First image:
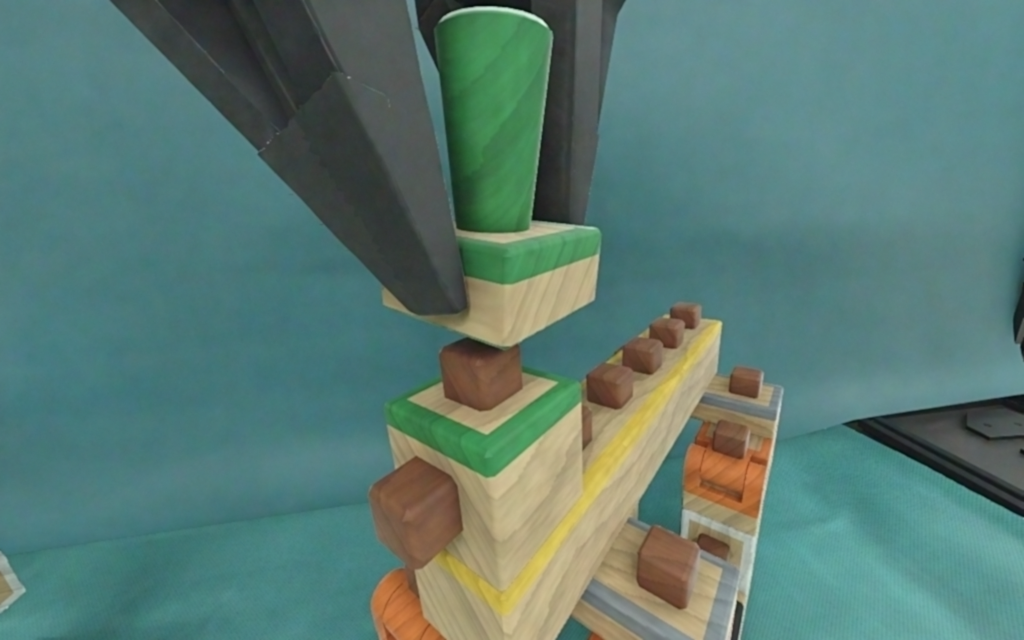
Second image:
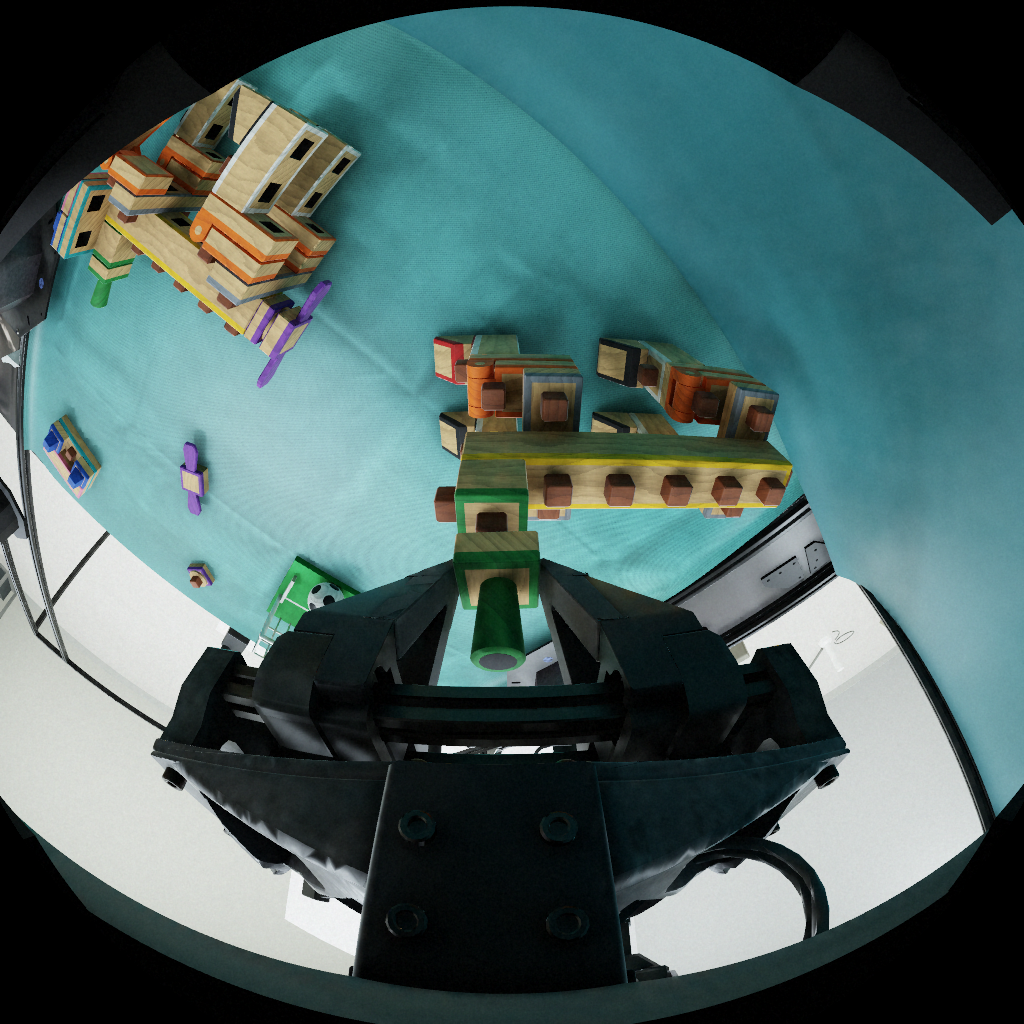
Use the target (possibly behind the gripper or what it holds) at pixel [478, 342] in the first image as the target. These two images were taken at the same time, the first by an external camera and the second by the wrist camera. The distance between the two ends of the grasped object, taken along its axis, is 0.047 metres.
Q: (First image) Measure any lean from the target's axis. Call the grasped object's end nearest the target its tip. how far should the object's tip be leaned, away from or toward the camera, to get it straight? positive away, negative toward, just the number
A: -5°

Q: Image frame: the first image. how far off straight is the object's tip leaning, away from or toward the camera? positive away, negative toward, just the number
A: +5°

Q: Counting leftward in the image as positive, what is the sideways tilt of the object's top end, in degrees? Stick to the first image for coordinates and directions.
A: -5°

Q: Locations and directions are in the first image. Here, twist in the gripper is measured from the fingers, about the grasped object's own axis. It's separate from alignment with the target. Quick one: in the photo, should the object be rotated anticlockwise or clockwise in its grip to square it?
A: It should be rotated clockwise in its grip.

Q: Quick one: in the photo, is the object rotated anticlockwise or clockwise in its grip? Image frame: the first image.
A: It's rotated anticlockwise in its grip.

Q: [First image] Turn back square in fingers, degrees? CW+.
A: +2°

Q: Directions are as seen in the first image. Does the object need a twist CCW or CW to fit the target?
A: It needs a 2° twist CW.

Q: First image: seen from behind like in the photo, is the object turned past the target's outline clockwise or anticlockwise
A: anticlockwise

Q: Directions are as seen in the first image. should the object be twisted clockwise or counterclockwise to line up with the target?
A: clockwise

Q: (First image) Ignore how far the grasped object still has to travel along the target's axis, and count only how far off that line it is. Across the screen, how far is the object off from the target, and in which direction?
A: 3.6 mm to the right
